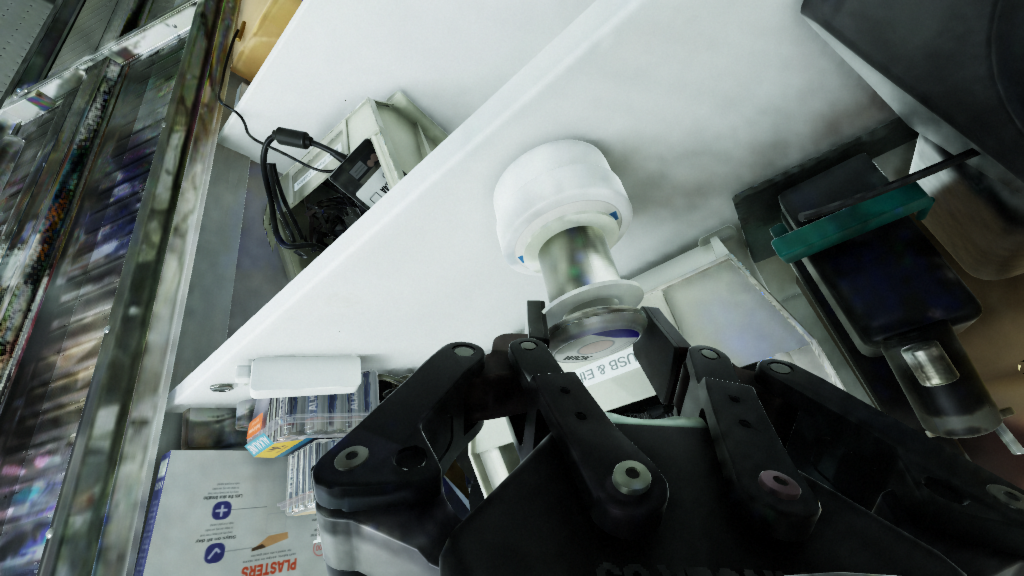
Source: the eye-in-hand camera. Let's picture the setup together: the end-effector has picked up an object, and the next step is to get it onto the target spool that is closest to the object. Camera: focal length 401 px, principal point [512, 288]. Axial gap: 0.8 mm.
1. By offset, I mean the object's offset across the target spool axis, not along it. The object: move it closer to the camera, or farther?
Closer

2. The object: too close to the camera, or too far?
Too far
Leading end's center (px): [587, 321]
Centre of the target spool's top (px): [591, 312]
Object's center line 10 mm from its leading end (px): [594, 344]
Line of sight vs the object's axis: 70°
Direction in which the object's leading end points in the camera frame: [-0.20, -0.87, 0.46]
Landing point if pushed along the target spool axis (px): [587, 319]
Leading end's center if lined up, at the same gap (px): [591, 314]
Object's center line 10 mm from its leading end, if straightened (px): [595, 344]
